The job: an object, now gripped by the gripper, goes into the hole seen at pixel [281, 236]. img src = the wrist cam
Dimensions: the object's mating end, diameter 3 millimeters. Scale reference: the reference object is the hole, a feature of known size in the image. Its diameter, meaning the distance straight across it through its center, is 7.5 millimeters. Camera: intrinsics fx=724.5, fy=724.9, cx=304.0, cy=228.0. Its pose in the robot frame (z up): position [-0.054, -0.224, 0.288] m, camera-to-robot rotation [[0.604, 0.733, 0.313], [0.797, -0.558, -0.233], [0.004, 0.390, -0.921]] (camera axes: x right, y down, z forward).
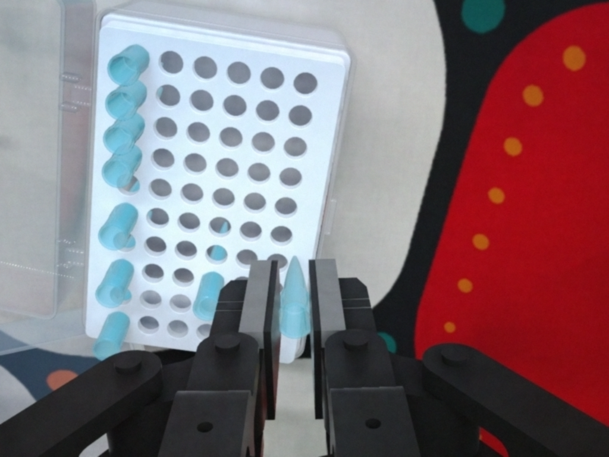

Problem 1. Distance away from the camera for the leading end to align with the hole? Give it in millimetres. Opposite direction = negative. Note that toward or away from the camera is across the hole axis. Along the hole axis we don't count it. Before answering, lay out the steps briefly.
Leading end at [294, 257], hole at [281, 236]
Gap along the axis ≈ 2.5 mm
Pushed straight in, it lands at [294, 254]
Its miss has a component of 17.4 px further from the camera
Scale that way ≈ 2.65 px/mm
Offset = 17.4 / 2.65 = 6.6 mm
=> -6.6
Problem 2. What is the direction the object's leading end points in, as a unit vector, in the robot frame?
[0.17, -0.14, -0.98]
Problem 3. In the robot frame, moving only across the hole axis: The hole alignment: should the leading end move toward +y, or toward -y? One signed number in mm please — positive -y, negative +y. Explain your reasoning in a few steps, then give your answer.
Move to the right ≈ -4.9 mm, along [0.64, 0.77, 0.00]
Move further from the camera ≈ -6.6 mm, along [0.77, -0.64, 0.00]
y: -4.9 × 0.77 + -6.6 × -0.64 = 0.5 mm
=> -0.5
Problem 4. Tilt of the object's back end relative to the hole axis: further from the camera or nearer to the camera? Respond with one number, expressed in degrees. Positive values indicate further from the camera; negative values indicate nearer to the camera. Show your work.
If it were straight, the object would be seen about 25° from end-on
It's seen about 13° from end-on
Its back end leans 25 - 13 = 12° nearer to the camera, so its leading end points further from the camera
=> -12
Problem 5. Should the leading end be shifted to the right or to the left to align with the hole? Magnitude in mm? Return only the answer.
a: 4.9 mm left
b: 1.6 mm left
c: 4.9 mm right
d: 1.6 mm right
a
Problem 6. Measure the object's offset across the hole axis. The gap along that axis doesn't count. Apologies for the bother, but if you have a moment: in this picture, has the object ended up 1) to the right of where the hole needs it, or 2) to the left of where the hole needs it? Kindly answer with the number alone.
1
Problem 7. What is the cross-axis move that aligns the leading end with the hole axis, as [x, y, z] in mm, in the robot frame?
[-8.2, 0.4, 0.0]
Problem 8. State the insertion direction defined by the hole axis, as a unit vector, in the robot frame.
[0.00, 0.00, -1.00]
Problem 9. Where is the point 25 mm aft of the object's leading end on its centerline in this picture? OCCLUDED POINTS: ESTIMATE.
[294, 275]
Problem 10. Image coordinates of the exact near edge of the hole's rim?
[281, 226]
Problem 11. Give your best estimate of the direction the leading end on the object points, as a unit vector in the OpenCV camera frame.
[-0.01, -0.18, 0.98]
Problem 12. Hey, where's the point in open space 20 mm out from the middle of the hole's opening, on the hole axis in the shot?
[279, 261]
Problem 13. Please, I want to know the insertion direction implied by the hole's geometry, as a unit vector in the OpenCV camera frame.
[0.00, -0.39, 0.92]
